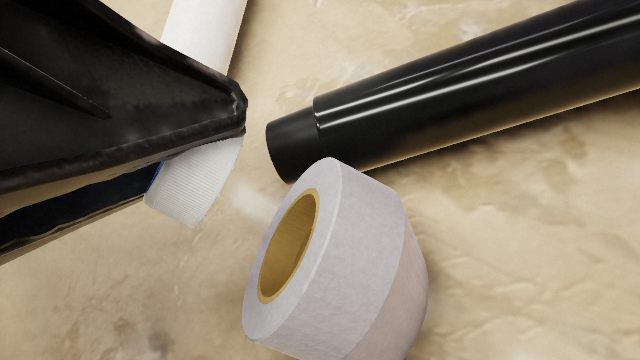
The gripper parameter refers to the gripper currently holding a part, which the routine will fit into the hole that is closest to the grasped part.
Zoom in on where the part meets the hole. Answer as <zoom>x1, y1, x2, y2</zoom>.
<zoom>50, 60, 350, 360</zoom>
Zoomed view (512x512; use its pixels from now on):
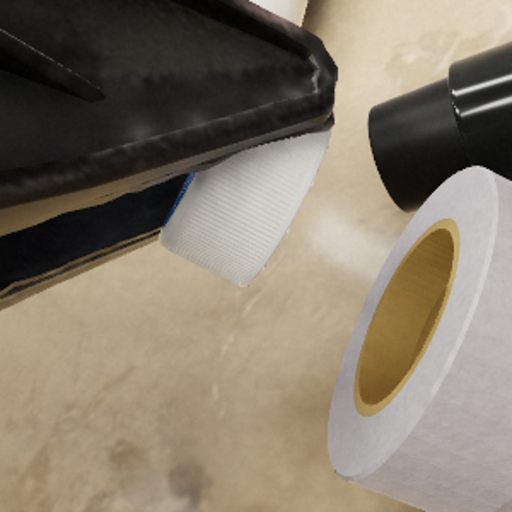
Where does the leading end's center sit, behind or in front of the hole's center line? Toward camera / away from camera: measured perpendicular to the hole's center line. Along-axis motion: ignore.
behind
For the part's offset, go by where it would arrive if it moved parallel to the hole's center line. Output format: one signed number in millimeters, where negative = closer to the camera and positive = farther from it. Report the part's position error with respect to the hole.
3.5
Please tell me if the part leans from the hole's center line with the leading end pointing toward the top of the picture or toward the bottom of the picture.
down
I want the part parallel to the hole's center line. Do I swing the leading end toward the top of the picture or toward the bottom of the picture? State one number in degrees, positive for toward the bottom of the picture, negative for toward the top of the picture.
-2
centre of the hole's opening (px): (404, 314)
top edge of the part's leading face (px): (331, 121)
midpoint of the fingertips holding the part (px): (278, 176)
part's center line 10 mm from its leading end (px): (231, 174)
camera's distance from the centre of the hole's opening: 15.0 cm
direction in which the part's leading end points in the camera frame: [0.84, 0.46, 0.30]
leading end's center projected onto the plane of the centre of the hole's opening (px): (419, 266)
